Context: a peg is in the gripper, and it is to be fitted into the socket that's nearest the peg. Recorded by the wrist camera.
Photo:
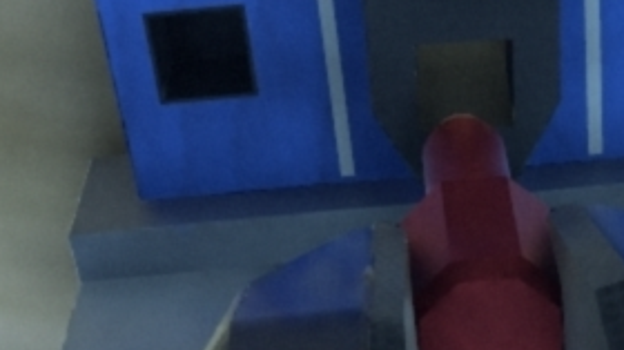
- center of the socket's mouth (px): (465, 86)

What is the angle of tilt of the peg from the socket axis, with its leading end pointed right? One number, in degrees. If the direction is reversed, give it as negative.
-1
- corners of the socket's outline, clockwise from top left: (413, 44), (513, 38), (515, 126), (419, 132)

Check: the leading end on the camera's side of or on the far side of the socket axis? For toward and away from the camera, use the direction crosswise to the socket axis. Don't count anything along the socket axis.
far side

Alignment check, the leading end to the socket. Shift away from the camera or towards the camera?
towards
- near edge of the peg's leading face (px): (457, 106)
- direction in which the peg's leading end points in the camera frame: [-0.03, -0.57, 0.82]
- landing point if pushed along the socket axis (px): (460, 128)
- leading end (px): (460, 136)
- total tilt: 1 degree
